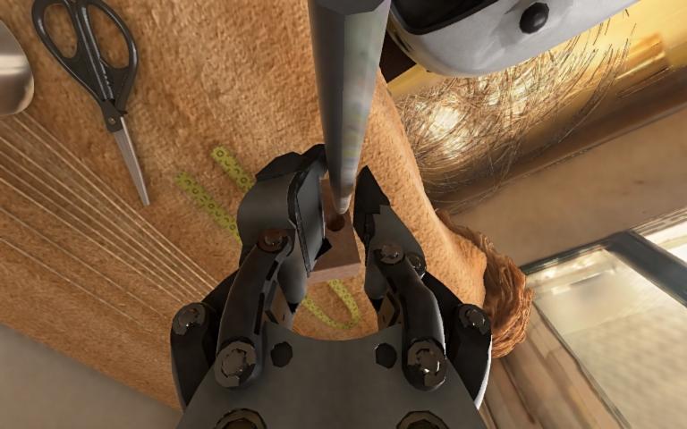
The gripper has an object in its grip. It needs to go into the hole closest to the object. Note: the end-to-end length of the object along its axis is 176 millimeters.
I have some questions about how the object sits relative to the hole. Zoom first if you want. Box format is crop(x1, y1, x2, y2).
crop(290, 150, 390, 250)
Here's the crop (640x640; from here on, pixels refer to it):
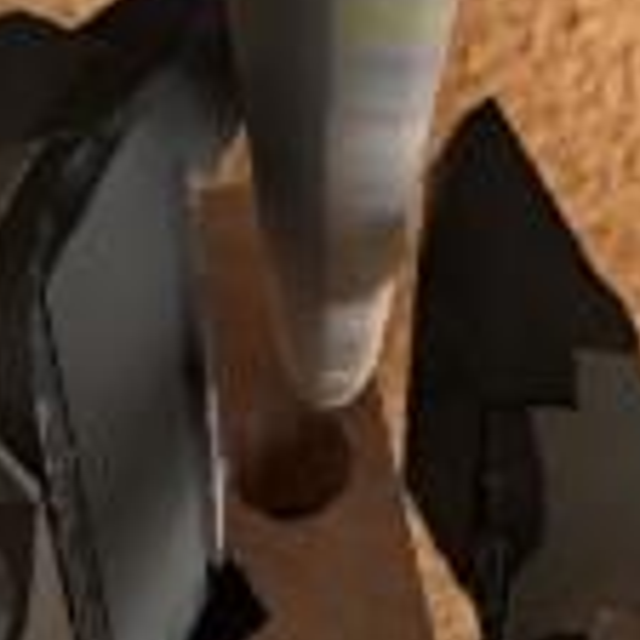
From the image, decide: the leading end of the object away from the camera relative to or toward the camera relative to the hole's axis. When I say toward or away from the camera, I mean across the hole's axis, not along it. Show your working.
Leading end at (327, 369), hole at (289, 460)
Gap along the axis ≈ 3.8 mm
Pushed straight in, it lands at (327, 382)
Its miss has a component of 76.9 px away from the camera
Scale that way ≈ 7.09 px/mm
Offset = 76.9 / 7.09 = 10.8 mm
Answer: Away
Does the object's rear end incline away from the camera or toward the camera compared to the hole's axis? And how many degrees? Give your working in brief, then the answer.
If it were straight, the object would be seen about 27° from end-on
It's seen about 9° from end-on
Its rear end leans 27 - 9 = 18° toward the camera, so its leading end points away from the camera
Answer: Toward, 18°
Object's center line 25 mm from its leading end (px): (329, 333)
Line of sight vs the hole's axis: 24°
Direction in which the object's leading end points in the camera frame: [-0.02, 0.13, 0.99]
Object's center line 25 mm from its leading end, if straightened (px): (327, 268)
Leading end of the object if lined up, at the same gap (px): (288, 448)
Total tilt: 18°
